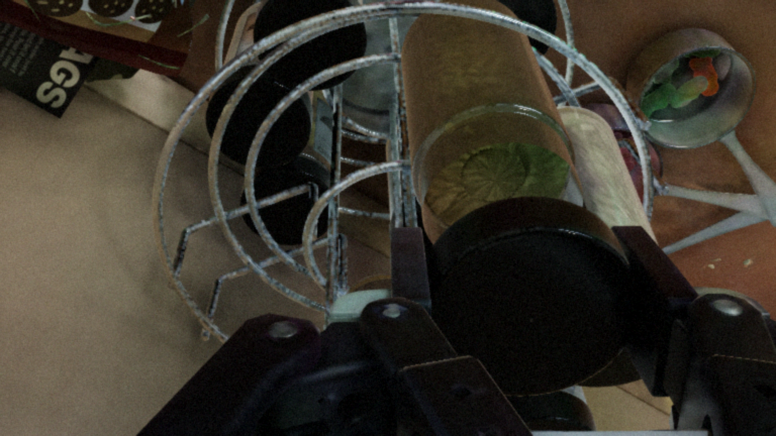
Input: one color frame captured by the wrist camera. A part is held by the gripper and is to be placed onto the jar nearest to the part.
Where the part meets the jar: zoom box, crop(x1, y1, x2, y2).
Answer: crop(330, 10, 680, 360)
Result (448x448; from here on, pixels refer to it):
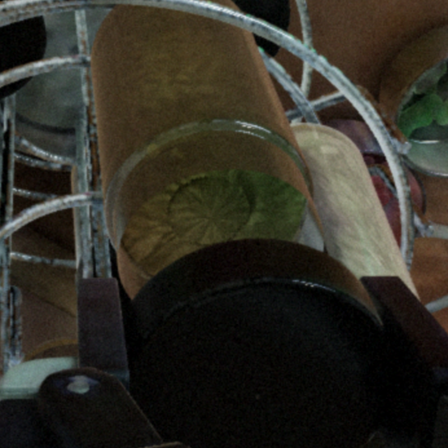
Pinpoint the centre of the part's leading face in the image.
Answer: (244, 349)
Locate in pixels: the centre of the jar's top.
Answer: (210, 217)
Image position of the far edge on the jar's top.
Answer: (228, 285)
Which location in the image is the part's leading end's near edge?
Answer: (217, 242)
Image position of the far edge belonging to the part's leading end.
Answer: (268, 443)
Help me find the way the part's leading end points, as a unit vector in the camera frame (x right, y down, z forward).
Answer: [0.00, -0.53, 0.85]
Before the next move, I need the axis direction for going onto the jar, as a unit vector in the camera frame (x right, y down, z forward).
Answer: [-0.03, -0.62, 0.79]
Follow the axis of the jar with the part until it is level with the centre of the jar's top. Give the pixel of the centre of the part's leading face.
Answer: (211, 219)
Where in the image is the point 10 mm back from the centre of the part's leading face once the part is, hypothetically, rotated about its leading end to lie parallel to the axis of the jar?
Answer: (255, 391)
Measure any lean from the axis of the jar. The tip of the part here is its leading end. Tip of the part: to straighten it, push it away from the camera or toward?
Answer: Toward
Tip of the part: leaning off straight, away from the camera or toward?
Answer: Away
